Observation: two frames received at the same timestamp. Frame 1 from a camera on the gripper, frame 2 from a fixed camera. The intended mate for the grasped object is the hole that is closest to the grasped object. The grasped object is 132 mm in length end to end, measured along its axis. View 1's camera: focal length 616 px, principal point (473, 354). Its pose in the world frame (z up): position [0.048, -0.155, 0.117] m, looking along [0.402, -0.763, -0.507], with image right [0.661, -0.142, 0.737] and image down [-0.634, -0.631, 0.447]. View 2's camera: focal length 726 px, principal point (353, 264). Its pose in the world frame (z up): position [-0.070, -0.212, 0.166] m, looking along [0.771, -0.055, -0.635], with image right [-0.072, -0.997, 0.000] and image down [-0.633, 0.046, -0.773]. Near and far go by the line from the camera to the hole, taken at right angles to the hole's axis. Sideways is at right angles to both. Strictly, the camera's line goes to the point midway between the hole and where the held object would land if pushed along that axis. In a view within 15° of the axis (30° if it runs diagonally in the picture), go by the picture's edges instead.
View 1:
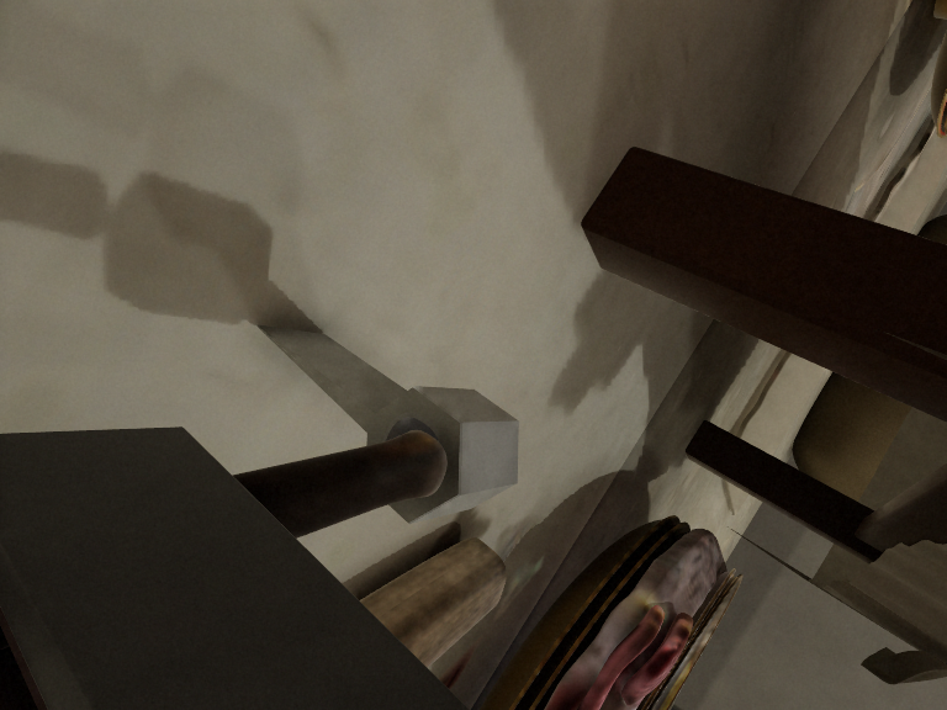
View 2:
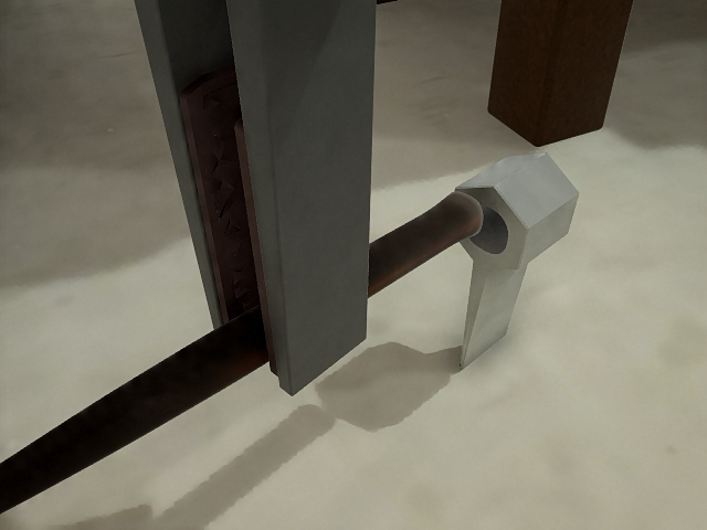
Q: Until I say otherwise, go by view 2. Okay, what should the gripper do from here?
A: Swing the grasped object's back end 6.0° away from the camera, pivoting on its leading end. Shift the grasped object 6 mm down in the image and 3 mm away from the camera. Then push it straight in.
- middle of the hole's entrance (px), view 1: (410, 454)
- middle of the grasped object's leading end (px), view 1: (423, 462)
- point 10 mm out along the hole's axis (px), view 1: (376, 457)
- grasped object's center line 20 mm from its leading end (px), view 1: (349, 483)
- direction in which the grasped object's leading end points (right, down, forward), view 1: [0.48, -0.01, 0.88]
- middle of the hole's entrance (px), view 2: (485, 229)
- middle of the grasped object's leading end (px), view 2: (466, 211)
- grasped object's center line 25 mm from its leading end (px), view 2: (402, 250)
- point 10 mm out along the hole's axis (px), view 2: (460, 245)
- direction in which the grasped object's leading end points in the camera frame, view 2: [0.68, -0.39, 0.62]
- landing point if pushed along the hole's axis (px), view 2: (479, 203)
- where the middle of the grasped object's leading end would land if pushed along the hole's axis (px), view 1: (440, 460)

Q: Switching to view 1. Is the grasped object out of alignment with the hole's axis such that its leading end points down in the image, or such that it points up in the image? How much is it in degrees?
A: 5.6° up

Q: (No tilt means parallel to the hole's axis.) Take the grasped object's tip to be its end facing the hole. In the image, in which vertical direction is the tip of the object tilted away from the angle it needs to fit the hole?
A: Up

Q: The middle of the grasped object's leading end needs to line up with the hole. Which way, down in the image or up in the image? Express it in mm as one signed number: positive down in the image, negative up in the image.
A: -2
